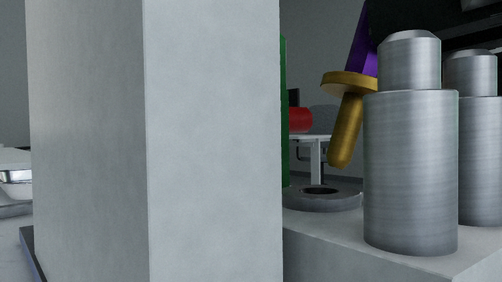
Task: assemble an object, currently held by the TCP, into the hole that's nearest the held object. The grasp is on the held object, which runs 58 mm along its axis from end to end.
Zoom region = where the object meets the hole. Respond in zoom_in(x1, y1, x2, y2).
zoom_in(250, 60, 410, 220)
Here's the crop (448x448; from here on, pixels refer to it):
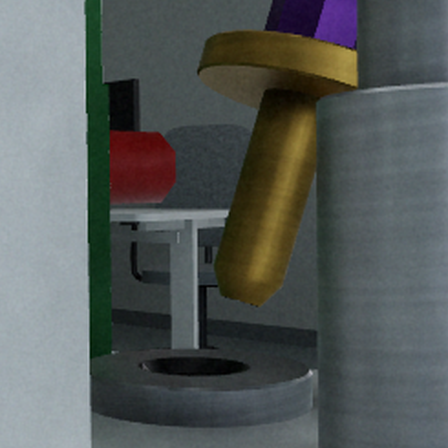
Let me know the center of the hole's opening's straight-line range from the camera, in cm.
11.7 cm
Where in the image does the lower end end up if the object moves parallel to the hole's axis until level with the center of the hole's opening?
(240, 366)
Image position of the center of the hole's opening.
(193, 366)
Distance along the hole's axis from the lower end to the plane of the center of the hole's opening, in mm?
7.4 mm
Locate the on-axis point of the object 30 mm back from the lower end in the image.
(313, 49)
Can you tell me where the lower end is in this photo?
(240, 301)
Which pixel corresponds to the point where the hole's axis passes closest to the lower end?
(192, 301)
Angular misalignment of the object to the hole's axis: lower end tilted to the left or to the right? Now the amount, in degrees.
left, 16.4 degrees
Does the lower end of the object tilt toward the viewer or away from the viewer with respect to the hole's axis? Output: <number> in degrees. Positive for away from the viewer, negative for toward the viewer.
-6.8
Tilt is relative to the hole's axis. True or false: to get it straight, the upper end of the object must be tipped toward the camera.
True
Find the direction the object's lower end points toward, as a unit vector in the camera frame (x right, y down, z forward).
[-0.28, 0.96, -0.02]
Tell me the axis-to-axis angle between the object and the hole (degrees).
17.7 degrees
